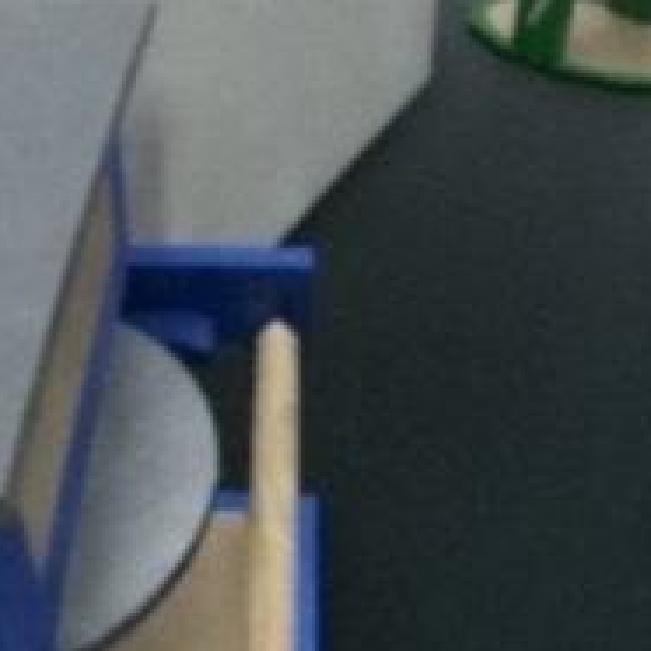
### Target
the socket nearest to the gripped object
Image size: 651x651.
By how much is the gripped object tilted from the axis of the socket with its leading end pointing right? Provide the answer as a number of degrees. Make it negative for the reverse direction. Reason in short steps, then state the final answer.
Leading end at [277, 328]
50 mm back along its center line: [273, 474]
If it were straight, that would be at [272, 497]
The difference has a component of 0.5 px right
At about 5.46 px/mm, that's 0.5 / 5.46 = 0.1 mm
Its back end leans asin(0.1 / 50) = 0° that way
=> 0

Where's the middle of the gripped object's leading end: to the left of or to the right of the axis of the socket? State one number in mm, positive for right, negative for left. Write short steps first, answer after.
Leading end at [277, 328], socket at [264, 305]
Gap along the axis ≈ 13.9 mm
Pushed straight in, it lands at [278, 290]
Its miss has a component of 14.0 px right
Scale that way ≈ 4.37 px/mm
Offset = 14.0 / 4.37 = 3.2 mm
=> 3.2

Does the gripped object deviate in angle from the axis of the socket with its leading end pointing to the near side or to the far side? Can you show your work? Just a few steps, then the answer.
If it were straight, the gripped object would be seen about 39° from end-on
It's seen about 32° from end-on
Its back end leans 39 - 32 = 7° to the near side, so its leading end points to the far side
=> Far side

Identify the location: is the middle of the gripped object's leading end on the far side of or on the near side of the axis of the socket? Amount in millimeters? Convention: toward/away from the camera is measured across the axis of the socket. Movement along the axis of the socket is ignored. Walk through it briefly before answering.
Leading end at [277, 328], socket at [264, 305]
Gap along the axis ≈ 13.9 mm
Pushed straight in, it lands at [278, 290]
Its miss has a component of 15.0 px to the near side
Scale that way ≈ 3.41 px/mm
Offset = 15.0 / 3.41 = 4.4 mm
=> 4.4 mm to the near side
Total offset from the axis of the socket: 5.4 mm
